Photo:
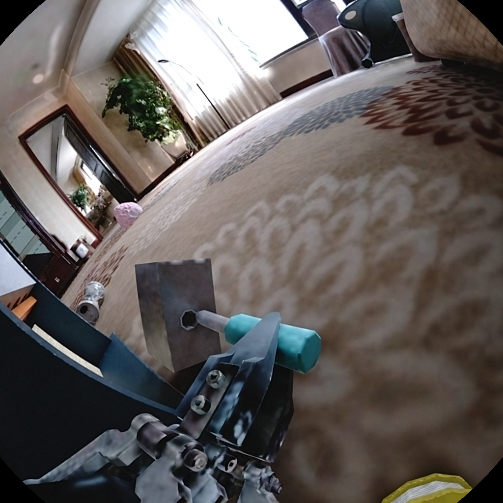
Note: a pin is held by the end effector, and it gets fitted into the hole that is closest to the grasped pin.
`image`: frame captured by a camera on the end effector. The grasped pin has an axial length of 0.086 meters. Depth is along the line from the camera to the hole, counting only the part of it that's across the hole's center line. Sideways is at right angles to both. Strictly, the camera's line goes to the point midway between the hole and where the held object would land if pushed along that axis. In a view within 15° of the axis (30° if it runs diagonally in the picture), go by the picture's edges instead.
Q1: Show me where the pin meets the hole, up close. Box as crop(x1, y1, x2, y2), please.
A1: crop(150, 260, 250, 360)
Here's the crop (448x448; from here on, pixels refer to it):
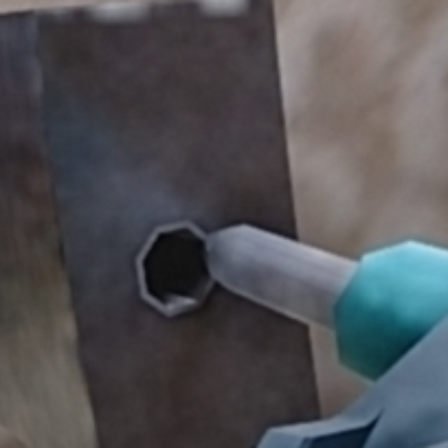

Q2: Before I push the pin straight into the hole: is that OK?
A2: No. Swing the pin's back end 5° toward the top of the picture and 2° to the far side, pivoting on its leading end. Shift the pin 4.3 mm toward the bottom of the picture and 4.4 mm to the near side. Then slide it straight in.
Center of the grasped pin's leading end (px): [215, 248]
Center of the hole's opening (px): [178, 268]
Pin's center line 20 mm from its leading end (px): [291, 278]
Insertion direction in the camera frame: [-0.74, 0.08, 0.67]
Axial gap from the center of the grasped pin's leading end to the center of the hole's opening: 1.8 mm
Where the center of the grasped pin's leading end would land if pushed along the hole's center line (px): [208, 247]
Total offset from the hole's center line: 6.2 mm
